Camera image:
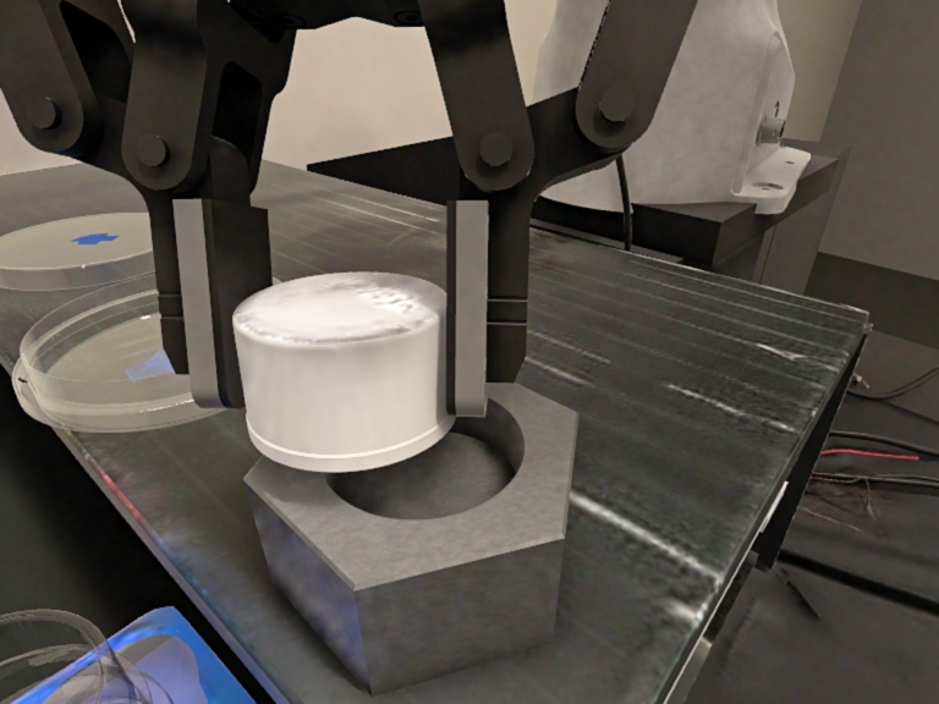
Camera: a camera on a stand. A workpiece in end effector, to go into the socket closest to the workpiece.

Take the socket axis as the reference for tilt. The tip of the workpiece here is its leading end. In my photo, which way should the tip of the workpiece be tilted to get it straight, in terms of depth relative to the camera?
Away from the camera
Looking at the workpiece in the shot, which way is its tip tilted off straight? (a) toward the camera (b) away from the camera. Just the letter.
a
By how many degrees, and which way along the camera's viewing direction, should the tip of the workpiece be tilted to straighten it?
5.9° away from the camera
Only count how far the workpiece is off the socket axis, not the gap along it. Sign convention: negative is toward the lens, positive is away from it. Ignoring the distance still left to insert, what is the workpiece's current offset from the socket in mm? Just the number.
2.8
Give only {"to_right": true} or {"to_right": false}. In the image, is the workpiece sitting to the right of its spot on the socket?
{"to_right": false}
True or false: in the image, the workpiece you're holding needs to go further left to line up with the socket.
False
